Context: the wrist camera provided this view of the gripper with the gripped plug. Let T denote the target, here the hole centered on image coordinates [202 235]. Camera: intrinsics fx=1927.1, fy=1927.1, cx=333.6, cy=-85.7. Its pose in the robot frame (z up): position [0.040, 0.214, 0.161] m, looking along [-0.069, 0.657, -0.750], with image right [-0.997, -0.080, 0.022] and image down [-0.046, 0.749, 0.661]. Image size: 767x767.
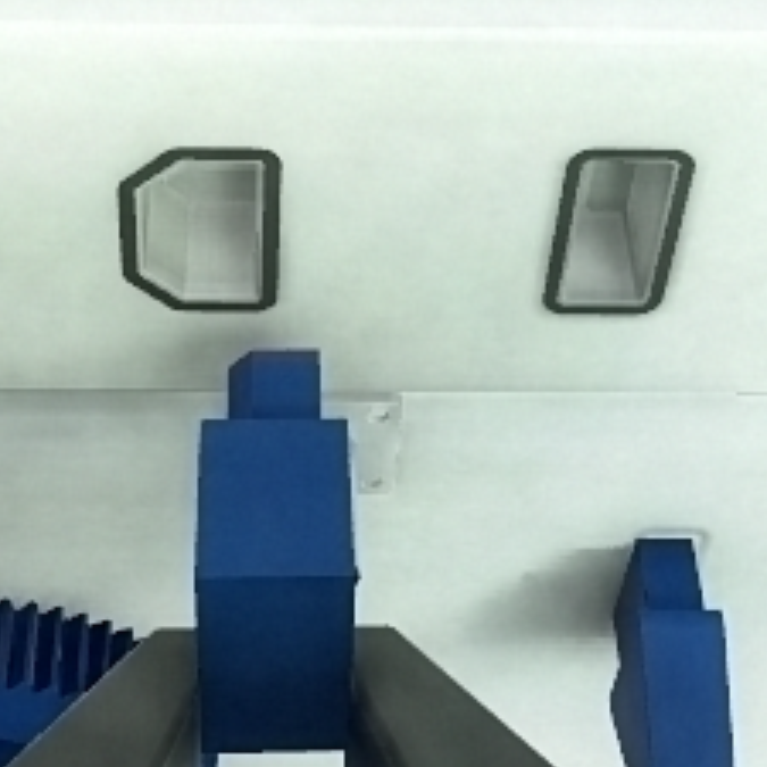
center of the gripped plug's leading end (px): x=273, y=417
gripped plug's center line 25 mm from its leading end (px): x=275, y=655
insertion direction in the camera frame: [-0.02, -0.66, 0.75]

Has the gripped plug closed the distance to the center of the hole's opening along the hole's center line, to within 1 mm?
no
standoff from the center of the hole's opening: 10.2 mm
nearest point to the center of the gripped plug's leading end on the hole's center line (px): x=199, y=329
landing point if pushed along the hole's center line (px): x=274, y=324

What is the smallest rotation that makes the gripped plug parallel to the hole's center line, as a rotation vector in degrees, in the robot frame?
[-10, 0, 0]

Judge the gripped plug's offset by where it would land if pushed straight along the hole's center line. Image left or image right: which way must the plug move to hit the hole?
Image left

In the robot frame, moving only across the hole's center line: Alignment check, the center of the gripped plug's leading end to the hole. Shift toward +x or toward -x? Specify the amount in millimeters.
+x, 7.1 mm

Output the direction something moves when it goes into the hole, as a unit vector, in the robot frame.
[0.00, 0.00, -1.00]

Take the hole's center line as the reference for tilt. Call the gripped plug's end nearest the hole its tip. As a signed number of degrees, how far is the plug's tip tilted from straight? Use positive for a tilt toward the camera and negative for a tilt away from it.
-10°

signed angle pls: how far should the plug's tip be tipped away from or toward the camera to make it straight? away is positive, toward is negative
-10°

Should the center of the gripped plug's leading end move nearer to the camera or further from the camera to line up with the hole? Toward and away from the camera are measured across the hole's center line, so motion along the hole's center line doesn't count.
nearer

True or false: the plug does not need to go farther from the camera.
True

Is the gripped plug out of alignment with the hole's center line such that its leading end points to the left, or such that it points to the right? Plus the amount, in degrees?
0 deg
